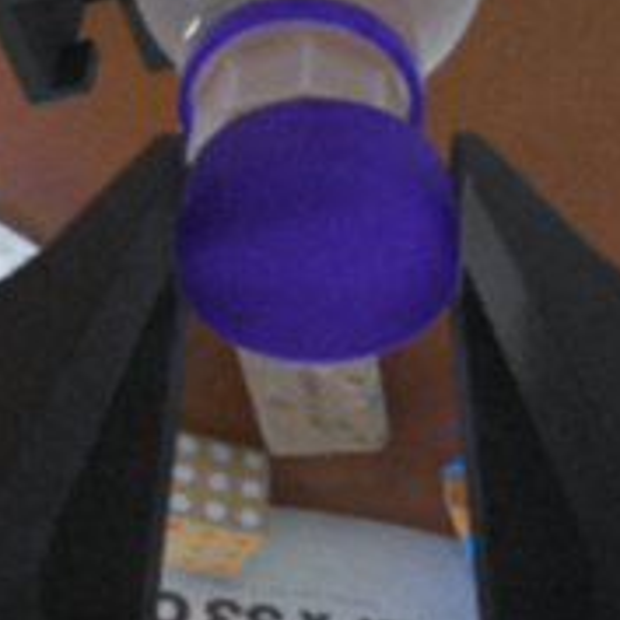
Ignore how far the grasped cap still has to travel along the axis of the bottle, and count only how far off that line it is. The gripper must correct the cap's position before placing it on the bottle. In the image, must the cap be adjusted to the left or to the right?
To the left

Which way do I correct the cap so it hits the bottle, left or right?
left

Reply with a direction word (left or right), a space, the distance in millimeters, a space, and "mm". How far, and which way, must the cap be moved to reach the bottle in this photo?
left 2.3 mm

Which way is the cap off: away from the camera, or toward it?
away

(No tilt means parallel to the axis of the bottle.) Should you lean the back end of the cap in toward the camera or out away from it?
away

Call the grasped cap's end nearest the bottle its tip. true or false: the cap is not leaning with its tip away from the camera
false

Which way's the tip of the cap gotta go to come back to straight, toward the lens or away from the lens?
Toward
